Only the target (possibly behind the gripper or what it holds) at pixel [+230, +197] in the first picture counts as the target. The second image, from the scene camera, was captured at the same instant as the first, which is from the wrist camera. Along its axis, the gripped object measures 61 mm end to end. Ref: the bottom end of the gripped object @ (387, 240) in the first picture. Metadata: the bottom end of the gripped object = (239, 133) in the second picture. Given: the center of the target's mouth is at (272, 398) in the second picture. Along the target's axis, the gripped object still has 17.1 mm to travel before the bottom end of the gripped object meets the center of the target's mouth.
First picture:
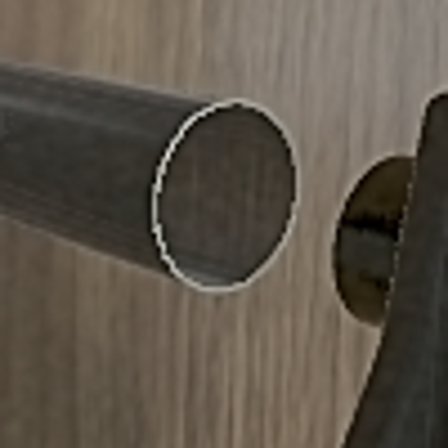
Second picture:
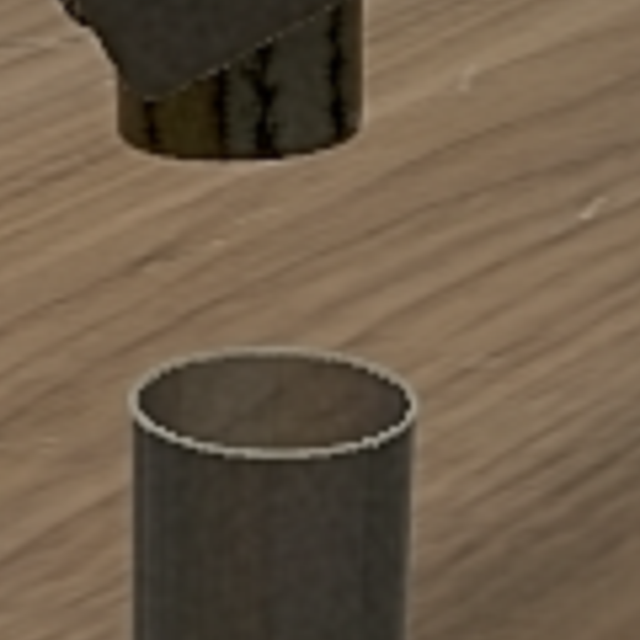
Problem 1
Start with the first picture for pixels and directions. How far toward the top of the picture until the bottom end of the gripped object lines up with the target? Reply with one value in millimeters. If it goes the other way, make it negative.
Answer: 0.3
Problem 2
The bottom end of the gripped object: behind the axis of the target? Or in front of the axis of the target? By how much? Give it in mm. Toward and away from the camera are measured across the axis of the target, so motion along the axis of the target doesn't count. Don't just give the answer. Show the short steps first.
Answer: The first picture: leading end at (387, 240), target at (230, 197)
The second picture: leading end at (239, 133), target at (272, 398)
Let g be the gap along the axis, d the offset away from the first picture's camera, and s the offset downward in the first picture
s ≈ 0.3 mm
In the first picture it looks 14.6 mm out along the axis: 0.68 g + 0.74 d = 14.6
In the second picture it looks 17.2 mm out along the axis: 0.93 g + 0.28 d + 0.24 s = 17.2
Solving: g = 17.2 mm, d = 3.9 mm
Answer: Behind, 3.9 mm
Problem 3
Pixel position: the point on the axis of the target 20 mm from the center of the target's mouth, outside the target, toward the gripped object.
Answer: (382, 235)
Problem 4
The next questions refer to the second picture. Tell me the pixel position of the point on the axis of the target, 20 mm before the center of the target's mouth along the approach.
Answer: (278, 106)
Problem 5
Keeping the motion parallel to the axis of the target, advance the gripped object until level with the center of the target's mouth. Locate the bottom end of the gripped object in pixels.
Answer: (235, 379)
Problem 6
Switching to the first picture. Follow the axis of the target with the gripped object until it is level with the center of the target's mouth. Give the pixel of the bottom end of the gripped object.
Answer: (260, 207)
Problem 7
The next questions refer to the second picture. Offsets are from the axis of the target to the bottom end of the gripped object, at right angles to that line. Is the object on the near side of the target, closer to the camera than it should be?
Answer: No
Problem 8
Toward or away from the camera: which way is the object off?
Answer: Away from the camera
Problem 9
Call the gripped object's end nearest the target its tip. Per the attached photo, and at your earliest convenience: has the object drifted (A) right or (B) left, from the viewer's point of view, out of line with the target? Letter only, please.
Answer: B
